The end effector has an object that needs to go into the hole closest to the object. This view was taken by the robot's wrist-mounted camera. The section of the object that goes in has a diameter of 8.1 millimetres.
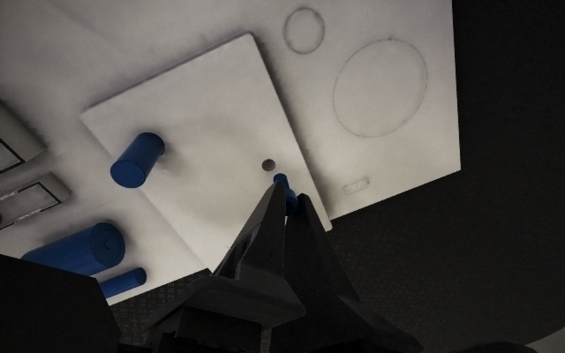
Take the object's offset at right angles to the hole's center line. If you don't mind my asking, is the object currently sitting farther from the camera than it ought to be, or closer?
closer

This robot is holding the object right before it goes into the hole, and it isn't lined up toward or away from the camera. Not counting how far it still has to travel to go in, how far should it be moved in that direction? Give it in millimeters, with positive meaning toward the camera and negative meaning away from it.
-2 mm

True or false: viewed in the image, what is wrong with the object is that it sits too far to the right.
True
